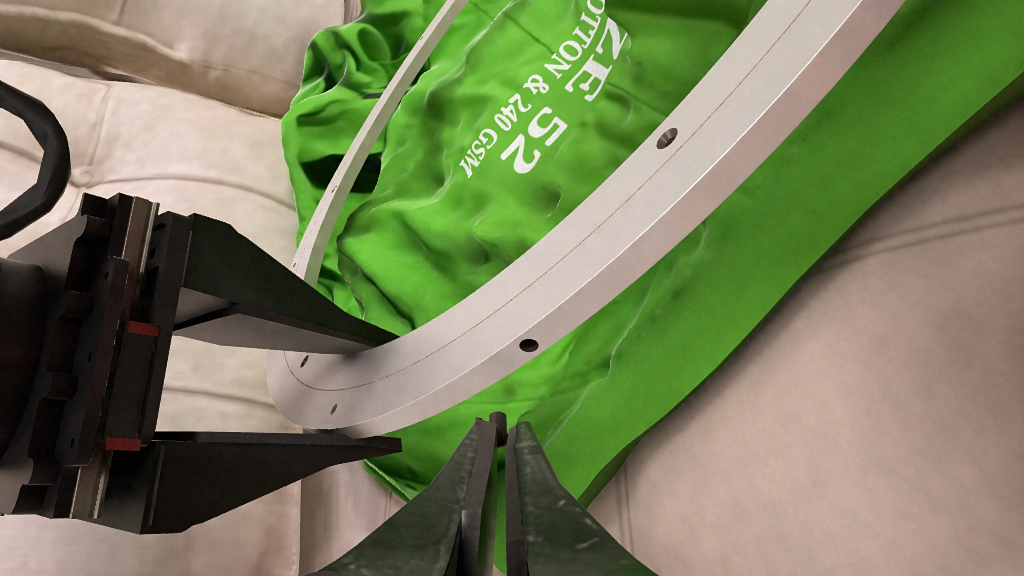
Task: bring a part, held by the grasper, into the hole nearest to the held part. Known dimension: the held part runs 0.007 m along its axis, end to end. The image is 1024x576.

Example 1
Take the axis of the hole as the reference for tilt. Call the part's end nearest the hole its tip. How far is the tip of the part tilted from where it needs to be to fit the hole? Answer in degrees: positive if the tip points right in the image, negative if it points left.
-4°
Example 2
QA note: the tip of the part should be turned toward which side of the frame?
Right
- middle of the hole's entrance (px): (529, 345)
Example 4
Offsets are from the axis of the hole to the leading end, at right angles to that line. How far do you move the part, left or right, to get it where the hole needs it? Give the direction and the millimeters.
6.7 mm right
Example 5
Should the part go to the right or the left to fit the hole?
It should go to the right.
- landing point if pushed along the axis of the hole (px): (499, 386)
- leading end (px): (497, 417)
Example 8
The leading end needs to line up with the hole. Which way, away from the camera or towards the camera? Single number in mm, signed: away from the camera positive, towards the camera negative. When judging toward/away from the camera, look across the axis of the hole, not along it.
-14.6
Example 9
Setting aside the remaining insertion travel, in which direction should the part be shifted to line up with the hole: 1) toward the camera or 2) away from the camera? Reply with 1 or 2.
1
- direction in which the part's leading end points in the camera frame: [-0.04, -0.66, 0.75]
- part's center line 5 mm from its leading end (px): (498, 434)
